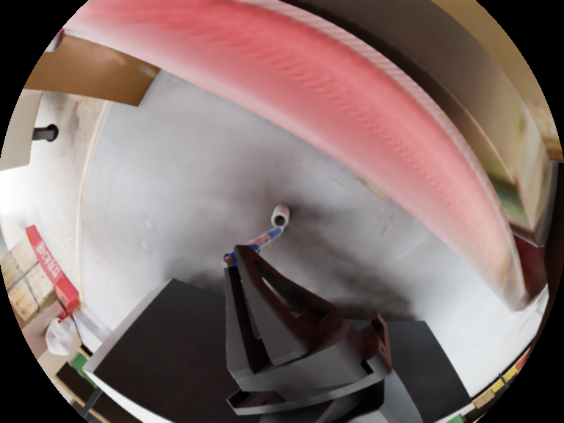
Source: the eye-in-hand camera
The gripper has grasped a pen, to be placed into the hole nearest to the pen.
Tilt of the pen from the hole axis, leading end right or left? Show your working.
Leading end at (282,228)
50 mm back along its center line: (269,236)
If it were straight, that would be at (279,245)
The difference has a component of 10.9 px left
At about 0.99 px/mm, that's 10.9 / 0.99 = 11.0 mm
Its rear end leans asin(11.0 / 50) = 13° that way, so its leading end points right
=> Right

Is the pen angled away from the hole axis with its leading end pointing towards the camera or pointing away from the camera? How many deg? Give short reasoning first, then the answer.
Leading end at (282,228)
50 mm back along its center line: (269,236)
If it were straight, that would be at (279,245)
The difference has a component of 6.1 px towards the camera
At about 0.9 px/mm, that's 6.1 / 0.9 = 6.8 mm
Its rear end leans asin(6.8 / 50) = 8° that way, so its leading end points away from the camera
=> Away, 8 deg

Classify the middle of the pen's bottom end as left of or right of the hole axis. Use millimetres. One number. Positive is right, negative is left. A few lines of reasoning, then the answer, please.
Leading end at (282,228), hole at (279,220)
Gap along the axis ≈ 3.0 mm
Pushed straight in, it lands at (282,227)
Its miss has a component of 3.9 px right
Scale that way ≈ 0.8 px/mm
Offset = 3.9 / 0.8 = 4.9 mm
=> 4.9

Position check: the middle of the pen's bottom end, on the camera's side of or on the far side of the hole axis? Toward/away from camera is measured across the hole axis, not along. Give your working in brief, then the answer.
Leading end at (282,228), hole at (279,220)
Gap along the axis ≈ 3.0 mm
Pushed straight in, it lands at (282,227)
Its miss has a component of 6.3 px away from the camera
Scale that way ≈ 0.75 px/mm
Offset = 6.3 / 0.75 = 8.4 mm
=> Far side

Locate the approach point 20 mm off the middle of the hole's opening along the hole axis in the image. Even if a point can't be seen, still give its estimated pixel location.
(278,225)
